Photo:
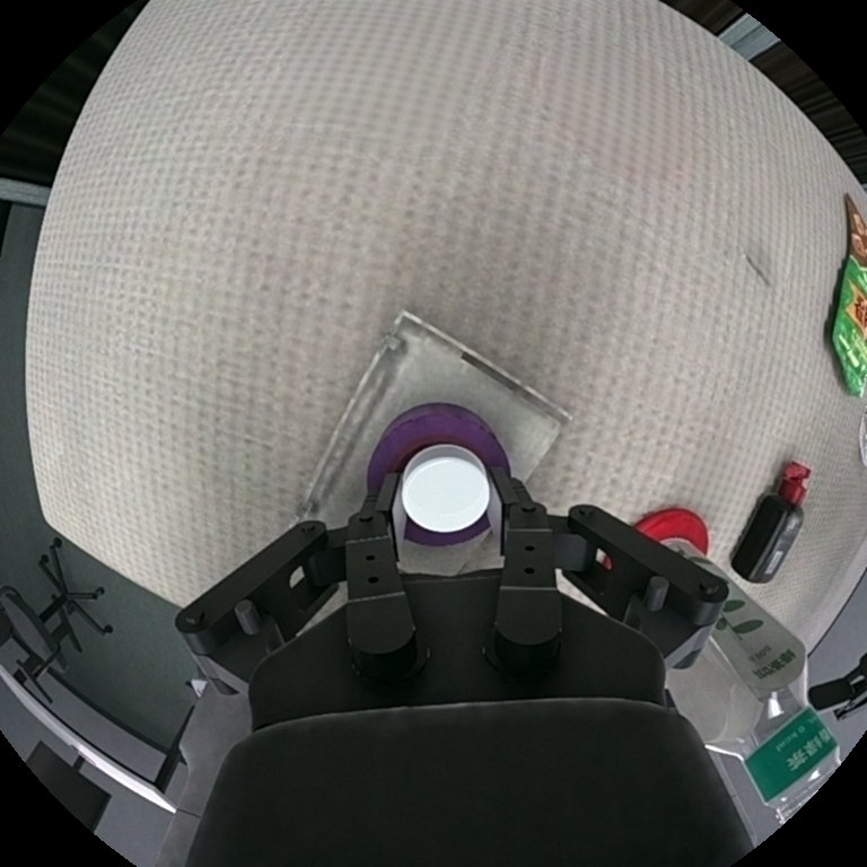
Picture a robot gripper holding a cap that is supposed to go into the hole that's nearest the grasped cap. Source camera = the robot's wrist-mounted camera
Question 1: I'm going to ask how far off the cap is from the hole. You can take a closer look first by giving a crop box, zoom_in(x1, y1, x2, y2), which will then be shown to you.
zoom_in(330, 370, 520, 560)
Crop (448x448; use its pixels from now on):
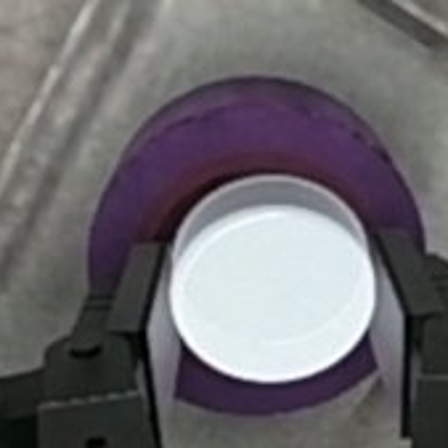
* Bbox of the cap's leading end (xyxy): [173, 176, 367, 344]
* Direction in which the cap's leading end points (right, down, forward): [-0.01, -0.38, 0.92]
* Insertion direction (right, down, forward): [0.00, -0.28, 0.96]
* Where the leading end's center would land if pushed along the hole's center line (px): (270, 256)
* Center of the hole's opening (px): (257, 274)
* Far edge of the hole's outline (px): (263, 368)
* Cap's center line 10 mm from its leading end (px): (272, 293)
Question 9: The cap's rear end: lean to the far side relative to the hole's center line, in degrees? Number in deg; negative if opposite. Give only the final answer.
+6
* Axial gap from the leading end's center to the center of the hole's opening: 4 mm
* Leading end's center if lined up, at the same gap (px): (257, 283)
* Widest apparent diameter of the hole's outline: 218 px
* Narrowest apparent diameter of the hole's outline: 198 px
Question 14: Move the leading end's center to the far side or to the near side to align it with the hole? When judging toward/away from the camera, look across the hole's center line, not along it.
Far side
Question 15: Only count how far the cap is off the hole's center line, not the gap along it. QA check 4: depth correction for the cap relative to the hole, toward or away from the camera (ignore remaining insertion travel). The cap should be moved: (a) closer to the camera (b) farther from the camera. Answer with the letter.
b
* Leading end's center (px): (270, 265)
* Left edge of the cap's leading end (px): (173, 271)
